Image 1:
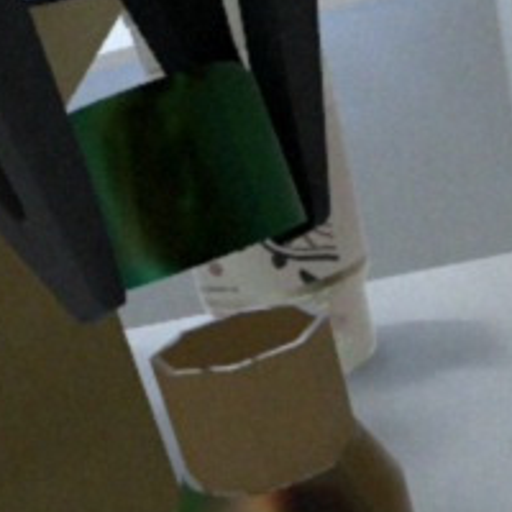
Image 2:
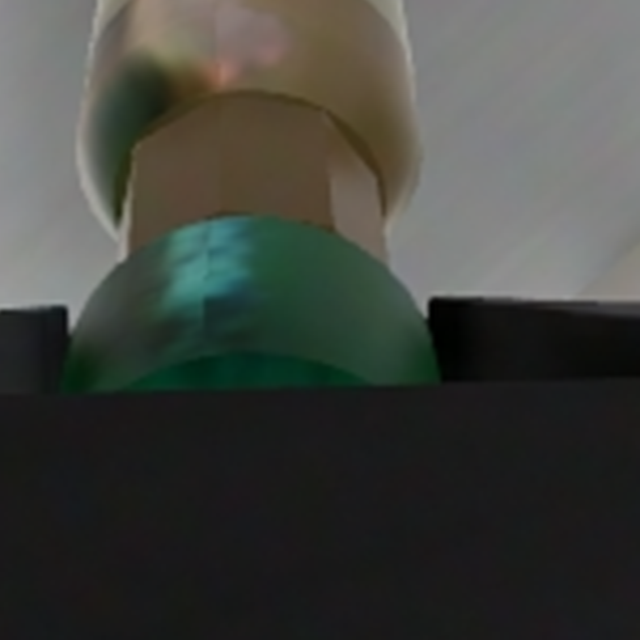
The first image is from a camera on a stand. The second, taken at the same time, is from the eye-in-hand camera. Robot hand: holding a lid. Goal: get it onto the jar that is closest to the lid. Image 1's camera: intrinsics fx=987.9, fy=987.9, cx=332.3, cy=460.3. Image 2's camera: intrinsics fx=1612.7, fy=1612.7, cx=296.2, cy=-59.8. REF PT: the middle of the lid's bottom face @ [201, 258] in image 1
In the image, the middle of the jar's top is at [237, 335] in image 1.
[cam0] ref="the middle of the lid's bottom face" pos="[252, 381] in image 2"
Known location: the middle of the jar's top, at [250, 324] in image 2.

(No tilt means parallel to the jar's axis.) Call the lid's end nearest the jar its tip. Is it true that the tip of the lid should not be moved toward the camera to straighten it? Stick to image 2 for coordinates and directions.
No
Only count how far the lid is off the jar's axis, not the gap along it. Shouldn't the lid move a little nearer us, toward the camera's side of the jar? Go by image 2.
No
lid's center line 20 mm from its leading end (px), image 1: [148, 118]
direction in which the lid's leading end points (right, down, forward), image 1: [0.33, 0.90, 0.28]
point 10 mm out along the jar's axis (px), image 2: [252, 400]
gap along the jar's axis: 12 mm
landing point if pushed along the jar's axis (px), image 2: [250, 293]
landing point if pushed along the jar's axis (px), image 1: [224, 332]
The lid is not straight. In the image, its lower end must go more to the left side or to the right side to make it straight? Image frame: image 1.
left
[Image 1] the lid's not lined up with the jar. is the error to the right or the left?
to the left
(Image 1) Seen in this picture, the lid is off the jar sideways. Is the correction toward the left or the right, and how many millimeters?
Toward the right, 2 mm
